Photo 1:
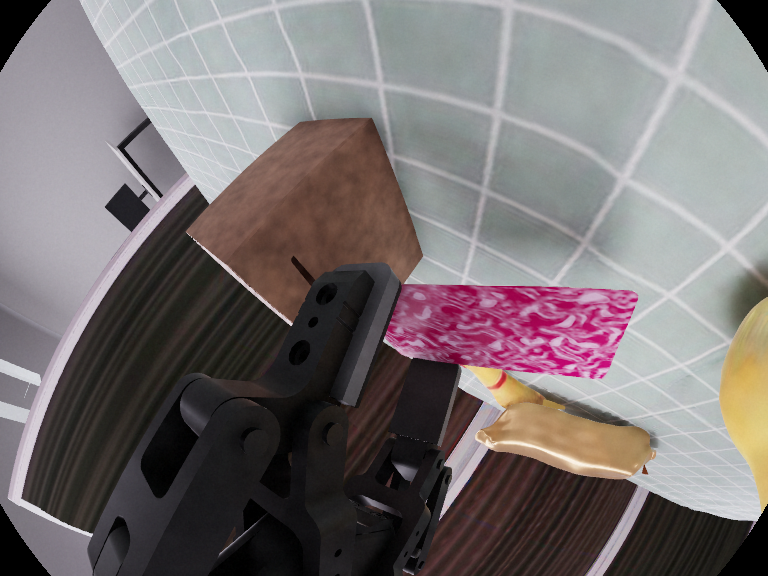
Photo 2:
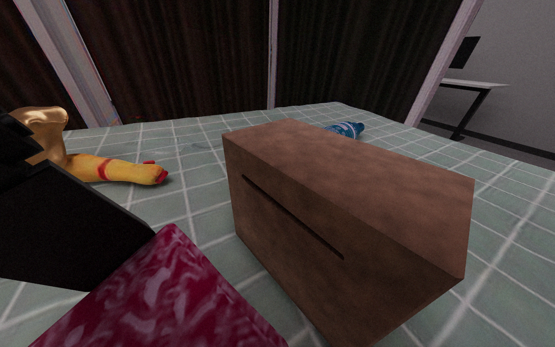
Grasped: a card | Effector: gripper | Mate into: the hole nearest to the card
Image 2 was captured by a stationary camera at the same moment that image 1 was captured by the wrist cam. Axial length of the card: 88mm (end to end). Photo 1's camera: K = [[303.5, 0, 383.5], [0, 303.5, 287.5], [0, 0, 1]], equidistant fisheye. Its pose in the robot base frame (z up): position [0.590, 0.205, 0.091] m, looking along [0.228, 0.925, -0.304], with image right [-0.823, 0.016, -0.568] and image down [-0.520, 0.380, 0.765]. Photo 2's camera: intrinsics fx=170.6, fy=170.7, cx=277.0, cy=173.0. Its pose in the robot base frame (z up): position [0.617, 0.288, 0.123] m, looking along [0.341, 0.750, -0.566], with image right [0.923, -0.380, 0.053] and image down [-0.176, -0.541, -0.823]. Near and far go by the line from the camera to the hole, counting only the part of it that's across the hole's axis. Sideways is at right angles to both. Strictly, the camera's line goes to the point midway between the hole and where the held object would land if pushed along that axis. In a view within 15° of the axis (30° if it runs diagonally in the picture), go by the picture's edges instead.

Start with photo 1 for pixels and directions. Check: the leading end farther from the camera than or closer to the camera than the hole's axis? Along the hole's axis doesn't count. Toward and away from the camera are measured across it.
Closer
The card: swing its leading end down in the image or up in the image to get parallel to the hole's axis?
Up
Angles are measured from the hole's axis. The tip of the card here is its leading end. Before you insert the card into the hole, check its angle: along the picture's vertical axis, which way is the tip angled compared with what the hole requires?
Down
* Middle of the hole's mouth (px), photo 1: (326, 297)
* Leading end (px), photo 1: (371, 326)
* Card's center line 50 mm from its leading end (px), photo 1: (503, 339)
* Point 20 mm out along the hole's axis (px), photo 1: (357, 314)
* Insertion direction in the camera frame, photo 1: [-0.76, -0.35, 0.55]
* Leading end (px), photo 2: (217, 267)
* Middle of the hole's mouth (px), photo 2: (280, 208)
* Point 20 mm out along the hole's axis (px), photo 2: (243, 234)
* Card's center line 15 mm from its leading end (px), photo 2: (172, 319)
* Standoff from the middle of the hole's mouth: 33 mm
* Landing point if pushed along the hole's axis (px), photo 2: (291, 212)
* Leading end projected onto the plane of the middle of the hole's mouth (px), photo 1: (317, 294)
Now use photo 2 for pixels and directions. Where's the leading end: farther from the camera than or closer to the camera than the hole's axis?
Closer
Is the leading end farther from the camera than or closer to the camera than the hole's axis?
Closer
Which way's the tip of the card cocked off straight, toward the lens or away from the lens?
Toward
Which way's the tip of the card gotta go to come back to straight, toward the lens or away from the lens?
Away
